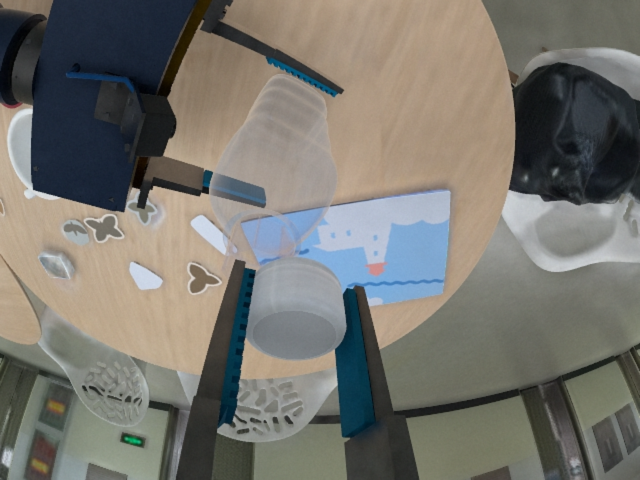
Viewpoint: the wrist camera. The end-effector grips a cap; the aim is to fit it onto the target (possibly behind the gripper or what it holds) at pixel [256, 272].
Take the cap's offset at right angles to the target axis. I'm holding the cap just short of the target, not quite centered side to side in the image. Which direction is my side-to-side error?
Rightward.
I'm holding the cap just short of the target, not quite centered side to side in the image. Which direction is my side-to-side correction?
Leftward.
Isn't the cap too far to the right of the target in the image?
Yes
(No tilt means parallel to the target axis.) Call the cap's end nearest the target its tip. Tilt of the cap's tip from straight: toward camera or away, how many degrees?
Away, 5°
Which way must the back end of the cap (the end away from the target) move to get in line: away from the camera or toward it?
Away from the camera
